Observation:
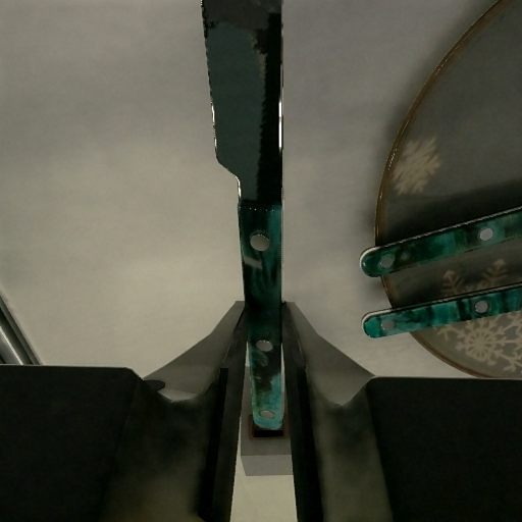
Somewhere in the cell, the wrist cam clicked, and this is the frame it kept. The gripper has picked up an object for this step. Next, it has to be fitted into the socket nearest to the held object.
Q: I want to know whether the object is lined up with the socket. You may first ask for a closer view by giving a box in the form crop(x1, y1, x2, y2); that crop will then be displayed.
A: crop(210, 360, 320, 470)
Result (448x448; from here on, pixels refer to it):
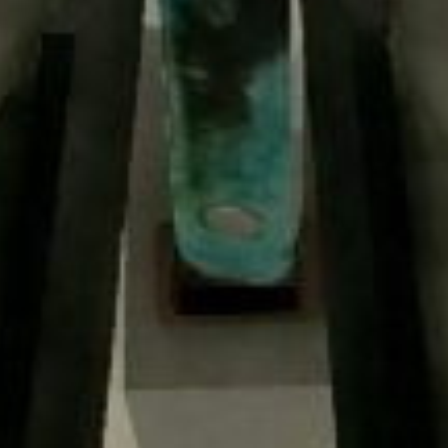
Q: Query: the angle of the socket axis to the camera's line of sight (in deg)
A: 16°
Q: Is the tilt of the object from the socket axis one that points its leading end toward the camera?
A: yes
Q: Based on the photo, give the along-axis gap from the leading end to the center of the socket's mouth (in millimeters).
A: 0.9 mm
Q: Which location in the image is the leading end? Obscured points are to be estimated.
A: (240, 252)
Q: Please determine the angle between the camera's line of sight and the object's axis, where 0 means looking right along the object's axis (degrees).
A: 29°
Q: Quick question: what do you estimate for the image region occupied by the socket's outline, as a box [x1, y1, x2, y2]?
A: [170, 226, 304, 316]
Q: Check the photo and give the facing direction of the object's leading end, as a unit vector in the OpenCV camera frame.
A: [0.03, 0.77, 0.64]
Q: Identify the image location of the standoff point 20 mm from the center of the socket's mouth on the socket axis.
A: (234, 213)
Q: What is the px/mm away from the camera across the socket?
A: 9.2
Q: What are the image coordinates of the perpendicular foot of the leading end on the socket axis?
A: (236, 268)
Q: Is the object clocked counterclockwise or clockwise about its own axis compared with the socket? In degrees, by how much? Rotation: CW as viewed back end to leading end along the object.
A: clockwise, 13°
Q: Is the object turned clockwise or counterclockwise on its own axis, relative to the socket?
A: clockwise
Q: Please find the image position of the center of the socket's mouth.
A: (236, 270)
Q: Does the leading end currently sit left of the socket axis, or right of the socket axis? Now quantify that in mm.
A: right, 0.5 mm
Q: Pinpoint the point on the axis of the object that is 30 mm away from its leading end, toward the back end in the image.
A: (235, 97)
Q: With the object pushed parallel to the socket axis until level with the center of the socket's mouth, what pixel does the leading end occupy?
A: (240, 254)
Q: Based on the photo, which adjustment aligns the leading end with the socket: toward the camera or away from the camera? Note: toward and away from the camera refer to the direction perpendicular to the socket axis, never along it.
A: toward
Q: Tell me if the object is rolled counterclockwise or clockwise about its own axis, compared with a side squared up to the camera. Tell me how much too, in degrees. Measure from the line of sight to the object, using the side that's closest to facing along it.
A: clockwise, 13°
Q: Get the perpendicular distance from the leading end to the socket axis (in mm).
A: 1.8 mm
